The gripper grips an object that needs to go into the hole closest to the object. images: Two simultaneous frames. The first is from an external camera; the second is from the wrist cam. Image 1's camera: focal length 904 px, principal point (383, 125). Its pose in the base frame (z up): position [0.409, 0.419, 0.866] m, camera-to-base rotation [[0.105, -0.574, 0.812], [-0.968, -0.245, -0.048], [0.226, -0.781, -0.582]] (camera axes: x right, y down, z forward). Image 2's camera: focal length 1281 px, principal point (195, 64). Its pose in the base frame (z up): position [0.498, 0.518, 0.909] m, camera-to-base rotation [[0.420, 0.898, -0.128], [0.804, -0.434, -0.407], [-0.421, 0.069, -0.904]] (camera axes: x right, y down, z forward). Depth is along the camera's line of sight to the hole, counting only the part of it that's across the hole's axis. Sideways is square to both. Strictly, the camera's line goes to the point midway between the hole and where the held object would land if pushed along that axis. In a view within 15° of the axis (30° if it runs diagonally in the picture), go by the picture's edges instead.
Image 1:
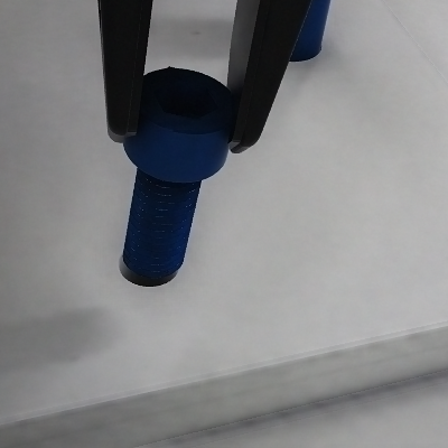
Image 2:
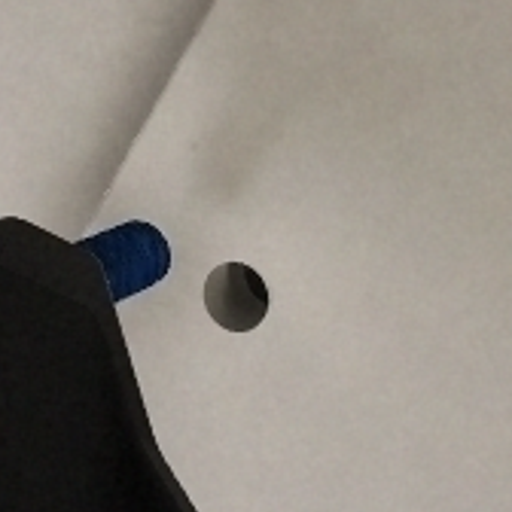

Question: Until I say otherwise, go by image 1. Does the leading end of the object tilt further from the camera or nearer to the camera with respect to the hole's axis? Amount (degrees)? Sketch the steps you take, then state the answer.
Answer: Leading end at (153, 257)
20 mm back along its center line: (177, 149)
If it were straight, that would be at (165, 146)
The difference has a component of 1.8 px nearer to the camera
At about 5.12 px/mm, that's 1.8 / 5.12 = 0.4 mm
Its tail end leans asin(0.4 / 20) = 1° that way, so its leading end points further from the camera
=> 1 degree further
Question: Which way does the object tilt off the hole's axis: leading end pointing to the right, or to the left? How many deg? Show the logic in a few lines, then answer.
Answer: Leading end at (153, 257)
20 mm back along its center line: (177, 149)
If it were straight, that would be at (165, 146)
The difference has a component of 11.6 px to the right
At about 8.24 px/mm, that's 11.6 / 8.24 = 1.4 mm
Its tail end leans asin(1.4 / 20) = 4° that way, so its leading end points to the left
=> 4 degrees left
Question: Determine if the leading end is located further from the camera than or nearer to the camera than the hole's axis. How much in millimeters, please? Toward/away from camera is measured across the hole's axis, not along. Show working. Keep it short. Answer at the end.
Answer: Image 1: leading end at (153, 257), hole at (149, 263)
Image 2: leading end at (141, 252), hole at (235, 297)
Let g be the gap along the axis, d the offset away from image 1's camera, and s the offset to the right in image 1
s ≈ 0.4 mm
In image 1 it looks 0.8 mm out along the axis: 0.69 g + 0.73 d = 0.8
In image 2 it looks -10.3 mm across the axis (down is positive): 0.99 d + 0.12 s = -10.3
Solving: g = 12.2 mm, d = -10.5 mm
=> 10.5 mm nearer
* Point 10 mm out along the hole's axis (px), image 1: (154, 216)
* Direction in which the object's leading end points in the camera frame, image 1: [-0.30, 0.76, 0.58]
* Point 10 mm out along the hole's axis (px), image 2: (202, 316)
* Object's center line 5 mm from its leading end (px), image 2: (119, 262)
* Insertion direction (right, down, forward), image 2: [0.42, -0.07, 0.90]
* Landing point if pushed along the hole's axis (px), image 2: (184, 233)
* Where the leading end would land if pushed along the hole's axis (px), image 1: (146, 316)
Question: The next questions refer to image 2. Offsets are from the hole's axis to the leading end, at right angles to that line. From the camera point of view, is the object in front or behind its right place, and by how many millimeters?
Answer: Behind, 2.4 mm
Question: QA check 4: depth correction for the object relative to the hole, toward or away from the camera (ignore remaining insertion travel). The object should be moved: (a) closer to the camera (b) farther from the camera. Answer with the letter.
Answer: a
